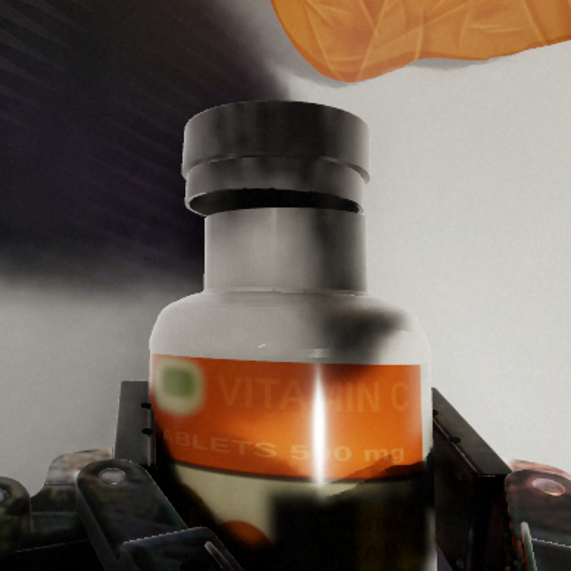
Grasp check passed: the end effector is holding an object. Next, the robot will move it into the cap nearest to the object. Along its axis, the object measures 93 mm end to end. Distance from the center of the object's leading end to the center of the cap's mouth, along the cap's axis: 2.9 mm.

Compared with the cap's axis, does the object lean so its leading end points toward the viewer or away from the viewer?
toward

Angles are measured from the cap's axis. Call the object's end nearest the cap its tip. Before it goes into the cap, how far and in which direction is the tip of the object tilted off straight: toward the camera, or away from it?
4° toward the camera

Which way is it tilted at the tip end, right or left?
left

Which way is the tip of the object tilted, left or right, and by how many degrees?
Left, 3 degrees

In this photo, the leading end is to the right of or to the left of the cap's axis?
right

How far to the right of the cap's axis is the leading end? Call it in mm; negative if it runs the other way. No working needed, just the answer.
3

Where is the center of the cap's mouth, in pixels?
(271, 208)

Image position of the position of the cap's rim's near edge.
(271, 188)

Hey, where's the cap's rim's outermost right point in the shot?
(359, 212)

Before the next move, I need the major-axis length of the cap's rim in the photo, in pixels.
170

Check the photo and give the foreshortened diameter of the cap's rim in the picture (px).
37

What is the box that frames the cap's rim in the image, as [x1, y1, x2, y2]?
[188, 188, 358, 225]

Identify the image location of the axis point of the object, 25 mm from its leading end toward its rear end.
(284, 341)

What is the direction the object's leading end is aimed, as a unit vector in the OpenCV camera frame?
[0.03, -0.99, 0.14]

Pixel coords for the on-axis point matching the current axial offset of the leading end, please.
(271, 222)

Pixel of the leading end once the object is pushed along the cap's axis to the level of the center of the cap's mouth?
(284, 206)

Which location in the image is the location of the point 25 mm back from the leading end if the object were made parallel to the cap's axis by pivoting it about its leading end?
(278, 340)
